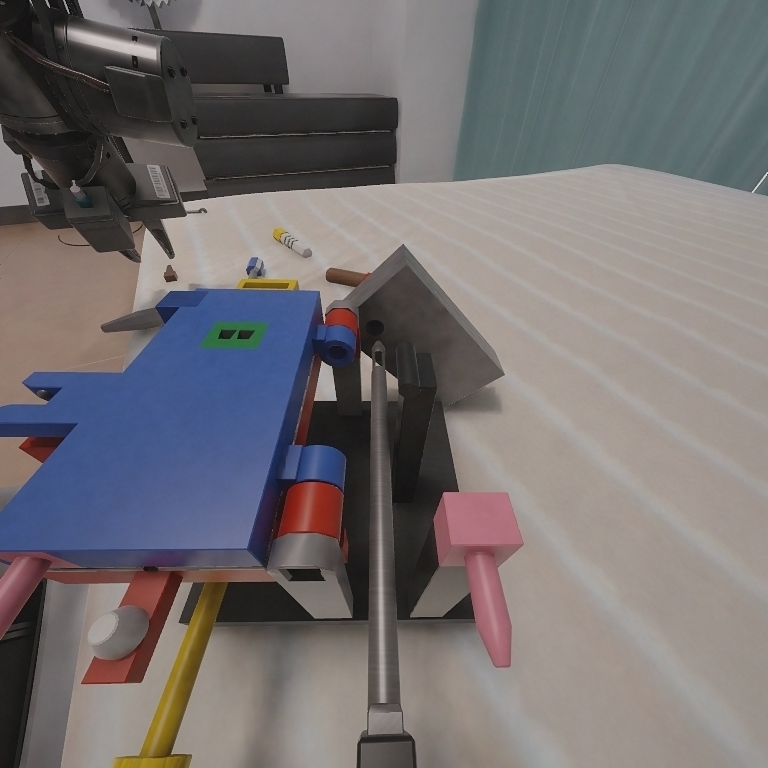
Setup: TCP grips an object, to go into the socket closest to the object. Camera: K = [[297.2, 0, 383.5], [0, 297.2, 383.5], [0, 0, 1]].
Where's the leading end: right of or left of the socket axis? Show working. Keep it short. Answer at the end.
Leading end at [378, 343], socket at [374, 327]
Gap along the axis ≈ 16.4 mm
Pushed straight in, it lands at [378, 327]
Its miss has a component of 3.6 px right
Scale that way ≈ 1.55 px/mm
Offset = 3.6 / 1.55 = 2.3 mm
Answer: Right
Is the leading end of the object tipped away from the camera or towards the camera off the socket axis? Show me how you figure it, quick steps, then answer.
Leading end at [378, 343]
50 mm back along its center line: [379, 403]
If it were straight, that would be at [378, 406]
The difference has a component of 2.8 px towards the camera
At about 1.34 px/mm, that's 2.8 / 1.34 = 2.1 mm
Its tail end leans asin(2.1 / 50) = 2° that way, so its leading end points away from the camera
Answer: Away
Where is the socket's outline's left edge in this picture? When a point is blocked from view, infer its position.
[365, 327]
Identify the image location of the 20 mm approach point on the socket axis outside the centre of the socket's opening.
[374, 347]
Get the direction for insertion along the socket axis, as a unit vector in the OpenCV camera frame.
[-0.01, -0.71, 0.70]
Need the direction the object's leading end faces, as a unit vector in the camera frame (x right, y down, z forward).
[-0.02, -0.68, 0.73]
